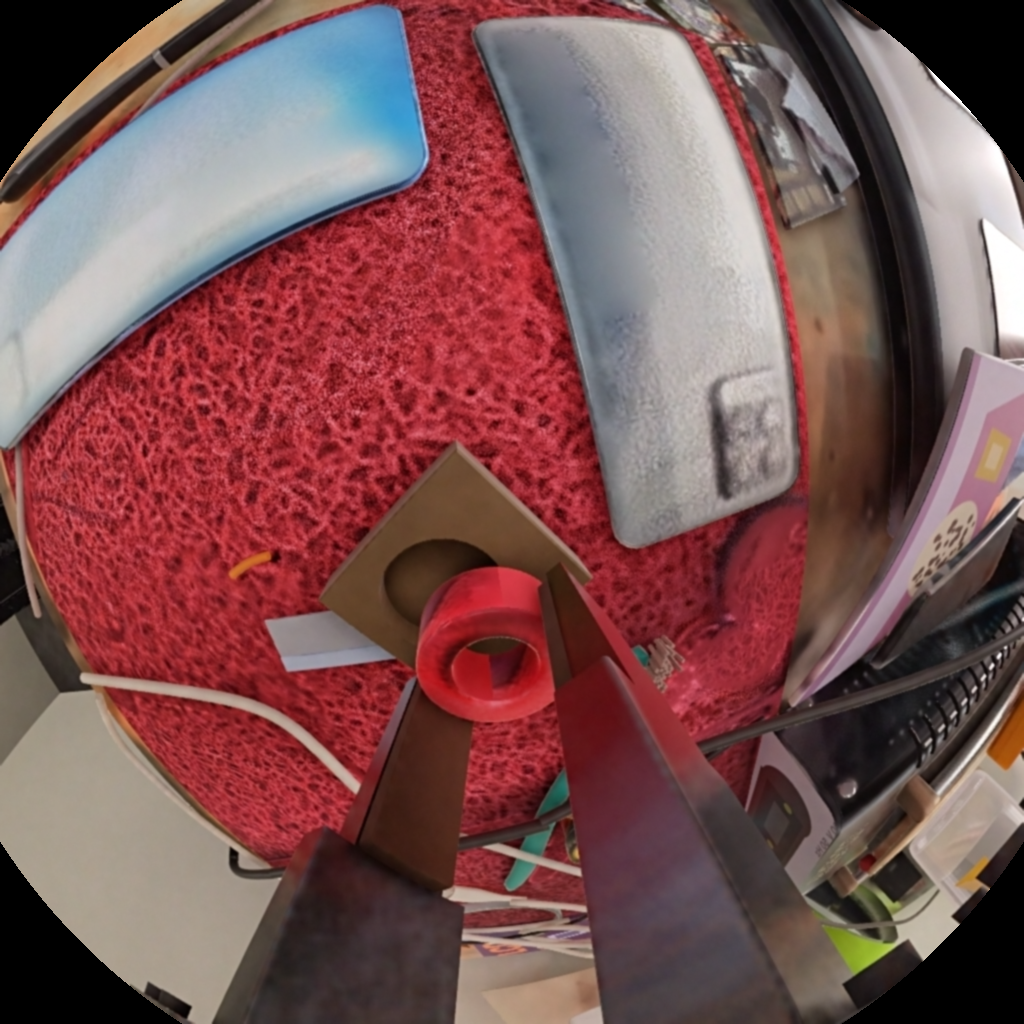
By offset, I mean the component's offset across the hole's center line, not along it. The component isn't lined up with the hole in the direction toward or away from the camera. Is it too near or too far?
Too far
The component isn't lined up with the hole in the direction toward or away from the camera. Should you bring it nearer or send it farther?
Nearer
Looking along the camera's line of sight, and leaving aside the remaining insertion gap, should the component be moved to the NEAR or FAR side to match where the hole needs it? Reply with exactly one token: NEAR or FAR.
NEAR
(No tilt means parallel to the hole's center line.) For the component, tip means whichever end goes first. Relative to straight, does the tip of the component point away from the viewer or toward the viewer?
toward
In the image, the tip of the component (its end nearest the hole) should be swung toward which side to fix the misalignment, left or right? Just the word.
left
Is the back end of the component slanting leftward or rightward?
It slants leftward.
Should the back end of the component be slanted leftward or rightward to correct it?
It should be slanted rightward.
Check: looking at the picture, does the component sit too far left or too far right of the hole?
Too far right
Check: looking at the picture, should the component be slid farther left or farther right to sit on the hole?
Farther left
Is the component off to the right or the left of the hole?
It's off to the right.
